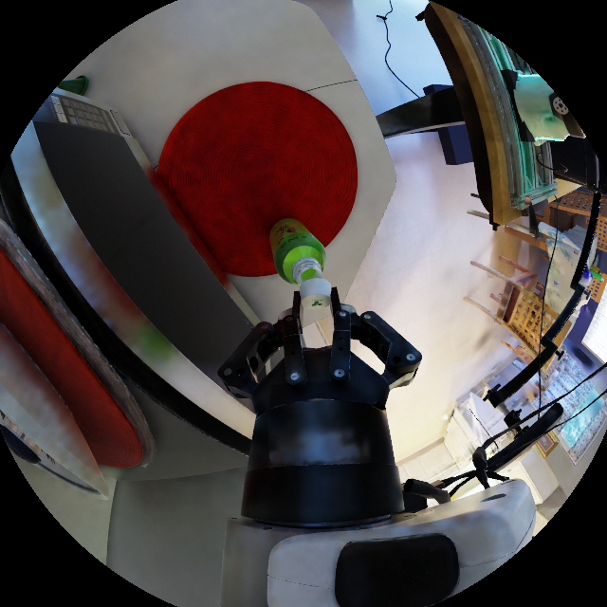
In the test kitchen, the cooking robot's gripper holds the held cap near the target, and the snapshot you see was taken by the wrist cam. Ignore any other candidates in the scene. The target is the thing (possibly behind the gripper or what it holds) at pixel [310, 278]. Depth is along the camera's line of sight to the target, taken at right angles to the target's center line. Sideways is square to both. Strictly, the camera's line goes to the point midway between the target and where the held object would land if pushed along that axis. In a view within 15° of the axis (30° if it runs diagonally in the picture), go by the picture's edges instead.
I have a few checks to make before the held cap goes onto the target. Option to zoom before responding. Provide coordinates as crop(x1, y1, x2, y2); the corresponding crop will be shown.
crop(270, 230, 370, 330)
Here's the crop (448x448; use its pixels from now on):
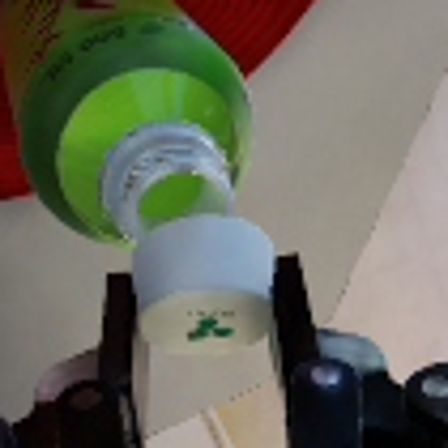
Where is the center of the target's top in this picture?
(180, 214)
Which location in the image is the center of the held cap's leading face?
(201, 252)
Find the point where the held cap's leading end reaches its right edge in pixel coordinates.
(271, 238)
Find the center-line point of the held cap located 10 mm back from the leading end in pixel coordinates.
(205, 293)
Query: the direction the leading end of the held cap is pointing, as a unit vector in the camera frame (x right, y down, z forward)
[-0.04, -0.88, 0.47]
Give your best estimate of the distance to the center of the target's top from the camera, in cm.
23.1 cm
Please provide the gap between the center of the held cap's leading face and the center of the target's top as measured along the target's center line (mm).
19.4 mm
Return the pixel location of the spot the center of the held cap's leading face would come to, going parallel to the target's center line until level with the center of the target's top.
(182, 216)
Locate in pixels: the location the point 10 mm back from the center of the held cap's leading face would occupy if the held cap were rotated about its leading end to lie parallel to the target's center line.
(212, 273)
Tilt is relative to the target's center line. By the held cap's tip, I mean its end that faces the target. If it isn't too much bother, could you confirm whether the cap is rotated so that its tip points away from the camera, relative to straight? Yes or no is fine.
No
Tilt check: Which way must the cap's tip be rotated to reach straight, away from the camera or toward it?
The tip must be rotated 27° away from the camera.
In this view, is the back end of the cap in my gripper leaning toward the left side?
Yes
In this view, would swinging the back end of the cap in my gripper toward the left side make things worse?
Yes
